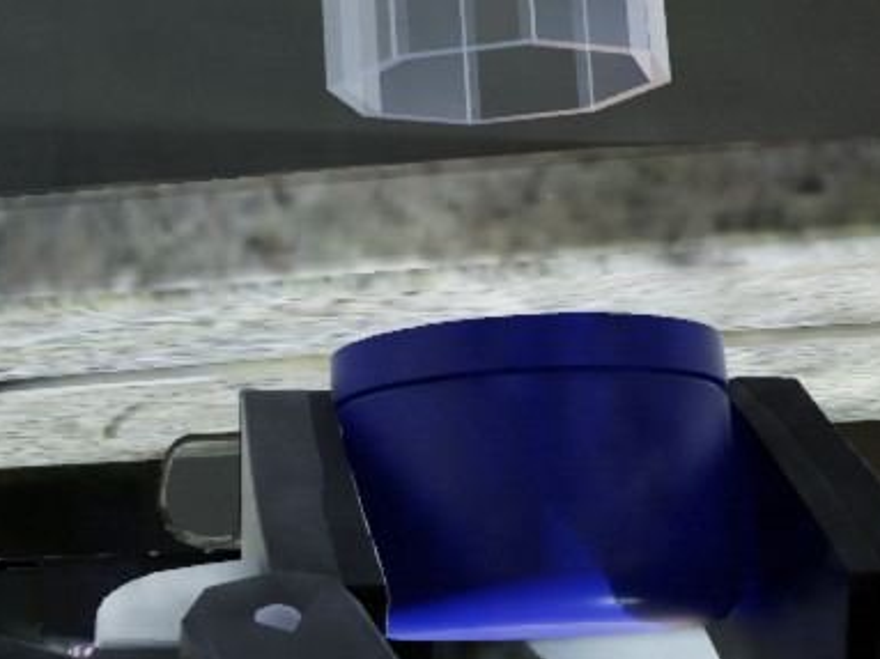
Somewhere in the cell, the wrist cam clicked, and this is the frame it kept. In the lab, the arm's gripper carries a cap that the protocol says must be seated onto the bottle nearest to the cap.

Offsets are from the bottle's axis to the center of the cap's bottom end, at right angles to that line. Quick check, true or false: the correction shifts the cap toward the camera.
True
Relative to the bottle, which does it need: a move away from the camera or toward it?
toward
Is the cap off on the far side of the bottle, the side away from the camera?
Yes
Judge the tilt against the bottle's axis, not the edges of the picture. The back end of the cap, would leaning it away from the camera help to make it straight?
Yes
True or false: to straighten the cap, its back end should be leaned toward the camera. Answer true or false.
false
